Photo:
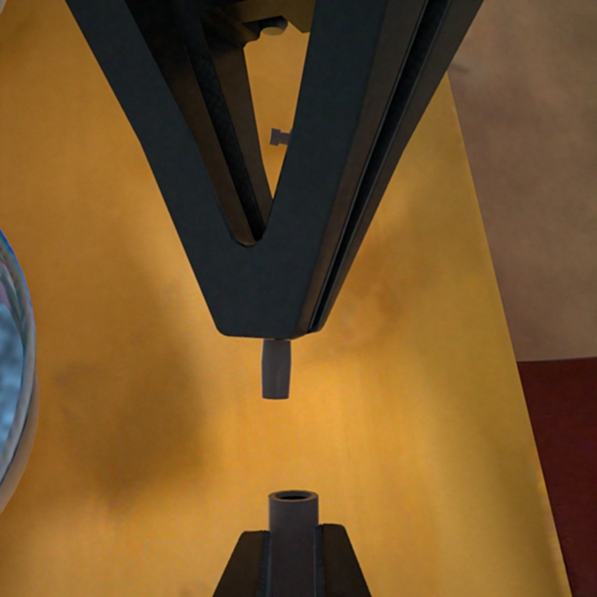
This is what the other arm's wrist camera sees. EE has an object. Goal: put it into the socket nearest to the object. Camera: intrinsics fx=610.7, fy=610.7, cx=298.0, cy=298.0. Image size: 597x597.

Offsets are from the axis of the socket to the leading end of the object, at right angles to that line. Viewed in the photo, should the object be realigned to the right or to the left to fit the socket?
Right
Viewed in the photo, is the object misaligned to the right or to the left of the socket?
Left
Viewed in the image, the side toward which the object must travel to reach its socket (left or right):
Right
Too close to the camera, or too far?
Too close.
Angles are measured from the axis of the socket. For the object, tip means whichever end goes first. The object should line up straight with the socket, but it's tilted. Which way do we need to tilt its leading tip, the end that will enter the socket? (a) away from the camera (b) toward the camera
b
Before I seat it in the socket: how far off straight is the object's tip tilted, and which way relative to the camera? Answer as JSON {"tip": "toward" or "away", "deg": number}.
{"tip": "away", "deg": 5}
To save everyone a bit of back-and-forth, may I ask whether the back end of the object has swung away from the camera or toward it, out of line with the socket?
Toward
